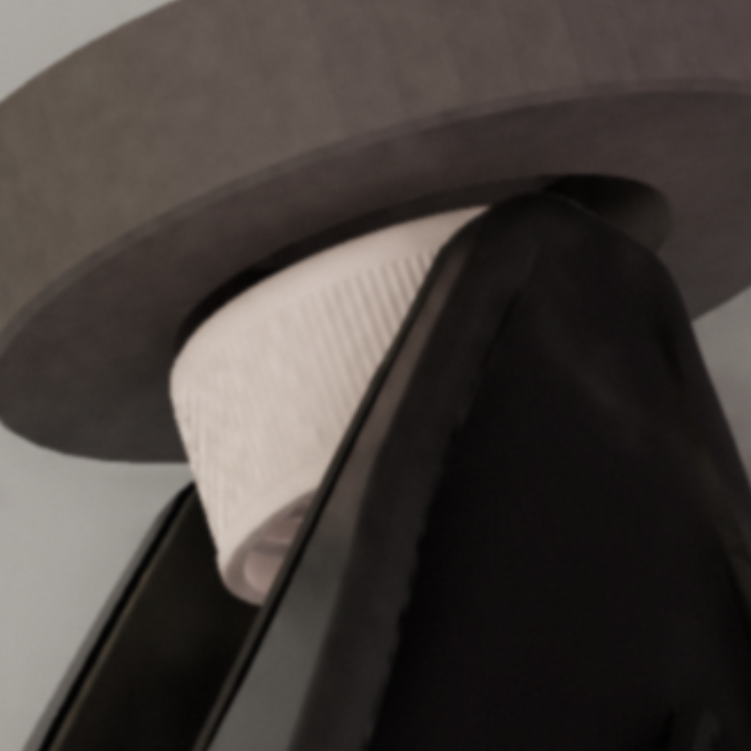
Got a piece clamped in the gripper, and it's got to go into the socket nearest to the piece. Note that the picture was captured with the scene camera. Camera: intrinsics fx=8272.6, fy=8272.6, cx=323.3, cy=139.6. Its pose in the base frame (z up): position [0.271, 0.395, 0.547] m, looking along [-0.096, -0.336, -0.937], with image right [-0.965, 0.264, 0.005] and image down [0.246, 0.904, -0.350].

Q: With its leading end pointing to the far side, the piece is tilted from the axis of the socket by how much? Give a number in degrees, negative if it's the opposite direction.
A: 0
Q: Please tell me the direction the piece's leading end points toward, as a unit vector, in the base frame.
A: [0.04, -1.00, -0.01]
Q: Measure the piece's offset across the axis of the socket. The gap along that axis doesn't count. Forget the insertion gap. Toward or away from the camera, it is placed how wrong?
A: Too much toward the camera
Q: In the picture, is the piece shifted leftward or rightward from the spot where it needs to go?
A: It's shifted leftward.
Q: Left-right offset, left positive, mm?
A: 2.4 mm
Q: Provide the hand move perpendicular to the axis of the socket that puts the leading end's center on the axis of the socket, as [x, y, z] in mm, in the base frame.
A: [-2.8, 0.0, -4.2]
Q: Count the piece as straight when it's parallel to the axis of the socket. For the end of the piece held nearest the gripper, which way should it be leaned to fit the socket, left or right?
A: left
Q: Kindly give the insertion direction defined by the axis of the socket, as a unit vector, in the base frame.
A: [0.00, -1.00, 0.00]
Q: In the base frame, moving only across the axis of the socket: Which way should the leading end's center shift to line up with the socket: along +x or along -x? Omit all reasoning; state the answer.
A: -x
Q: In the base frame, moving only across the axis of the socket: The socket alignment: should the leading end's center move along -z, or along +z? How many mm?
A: 4.2 mm -z
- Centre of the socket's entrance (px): (424, 284)
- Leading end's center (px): (389, 300)
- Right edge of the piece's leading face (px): (612, 224)
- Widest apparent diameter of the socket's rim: 518 px
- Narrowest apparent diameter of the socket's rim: 165 px
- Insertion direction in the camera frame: [-0.26, -0.90, 0.34]
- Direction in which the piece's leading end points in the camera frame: [-0.30, -0.89, 0.34]
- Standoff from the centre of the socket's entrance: 1.9 mm
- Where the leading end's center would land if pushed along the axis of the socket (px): (381, 272)
